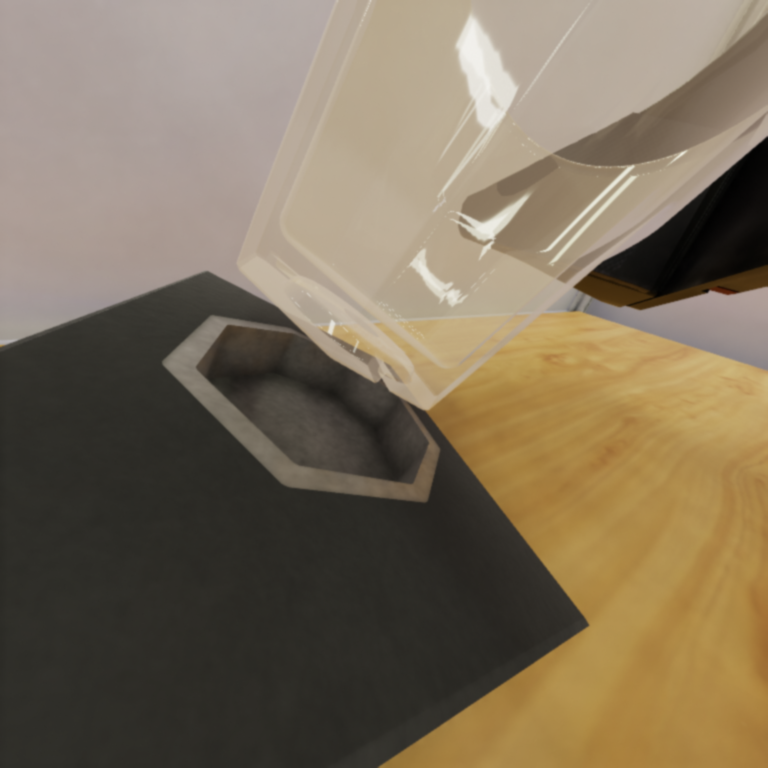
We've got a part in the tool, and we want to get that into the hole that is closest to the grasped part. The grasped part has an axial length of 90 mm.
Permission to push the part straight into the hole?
Not yet. Tilt the part's tail end 6 deg to the left, pivoting on its leading end. Move the part 4.5 mm to the right and 2.4 mm nearer to the camera. Then guide it straight in.
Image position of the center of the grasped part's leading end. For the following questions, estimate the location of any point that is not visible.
(354, 332)
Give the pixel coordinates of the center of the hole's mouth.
(337, 388)
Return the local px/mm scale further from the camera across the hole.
1.3
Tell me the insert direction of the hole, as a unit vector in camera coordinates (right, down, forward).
[-0.55, 0.79, 0.28]
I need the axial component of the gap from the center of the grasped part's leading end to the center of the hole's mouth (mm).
17.6
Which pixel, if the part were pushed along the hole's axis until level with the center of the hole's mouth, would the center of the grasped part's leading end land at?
(326, 379)
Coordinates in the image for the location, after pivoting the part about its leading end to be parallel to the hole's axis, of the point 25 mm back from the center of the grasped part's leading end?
(401, 254)
